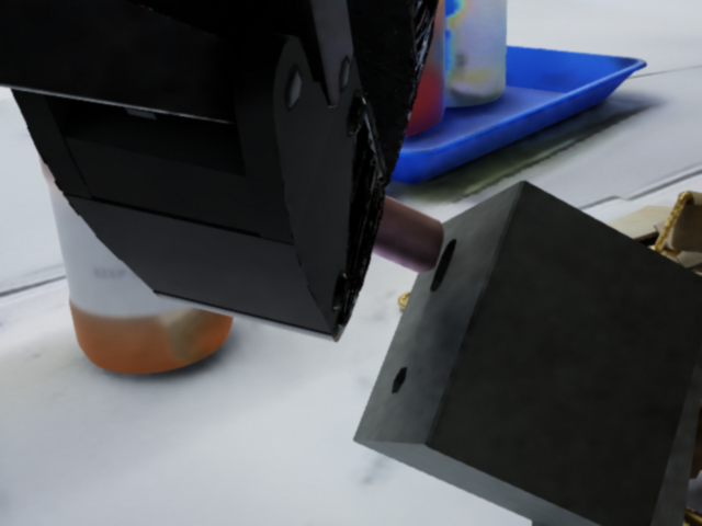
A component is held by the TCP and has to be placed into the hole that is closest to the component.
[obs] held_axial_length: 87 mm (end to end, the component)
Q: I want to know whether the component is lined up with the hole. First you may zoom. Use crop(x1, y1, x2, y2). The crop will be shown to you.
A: crop(370, 180, 500, 310)
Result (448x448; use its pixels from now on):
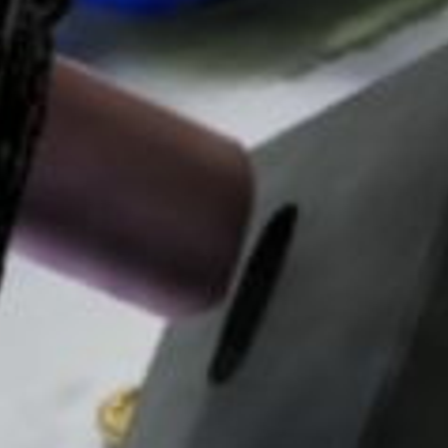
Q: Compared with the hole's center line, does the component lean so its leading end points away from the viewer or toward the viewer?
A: away
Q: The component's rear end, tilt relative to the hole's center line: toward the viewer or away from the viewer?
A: toward
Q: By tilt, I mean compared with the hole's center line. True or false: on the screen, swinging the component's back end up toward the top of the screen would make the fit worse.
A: False
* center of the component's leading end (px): (229, 241)
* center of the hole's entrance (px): (252, 294)
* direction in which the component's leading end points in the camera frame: [0.86, 0.37, 0.35]
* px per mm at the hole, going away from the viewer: 4.9
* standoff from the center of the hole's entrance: 3.1 mm
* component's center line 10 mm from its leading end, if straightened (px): (87, 169)
